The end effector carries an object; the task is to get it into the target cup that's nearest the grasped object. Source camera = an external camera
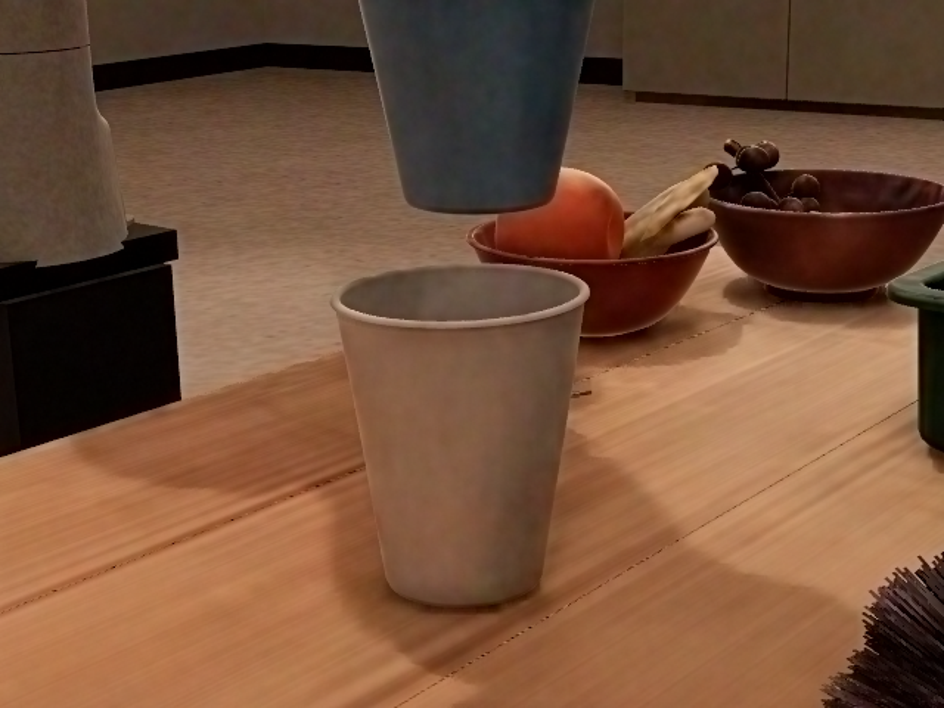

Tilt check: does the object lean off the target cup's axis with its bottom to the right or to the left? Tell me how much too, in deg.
0°
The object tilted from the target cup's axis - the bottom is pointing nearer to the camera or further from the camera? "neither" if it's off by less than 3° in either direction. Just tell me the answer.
neither
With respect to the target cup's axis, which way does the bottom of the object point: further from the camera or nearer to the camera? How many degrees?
nearer, 1°
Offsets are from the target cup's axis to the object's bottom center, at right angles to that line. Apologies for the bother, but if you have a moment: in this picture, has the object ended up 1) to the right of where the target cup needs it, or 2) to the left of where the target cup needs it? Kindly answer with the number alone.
1
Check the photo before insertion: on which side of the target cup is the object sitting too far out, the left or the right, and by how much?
The right, 7 mm
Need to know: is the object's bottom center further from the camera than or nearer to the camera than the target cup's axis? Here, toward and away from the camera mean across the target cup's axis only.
nearer
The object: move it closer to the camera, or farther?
Farther
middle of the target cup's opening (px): (460, 291)
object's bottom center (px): (479, 202)
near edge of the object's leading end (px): (480, 216)
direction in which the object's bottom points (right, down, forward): [0.02, 0.96, 0.27]
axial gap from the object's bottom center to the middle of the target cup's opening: 34 mm
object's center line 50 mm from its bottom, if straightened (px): (477, 56)
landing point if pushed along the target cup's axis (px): (481, 299)
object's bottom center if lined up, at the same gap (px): (458, 196)
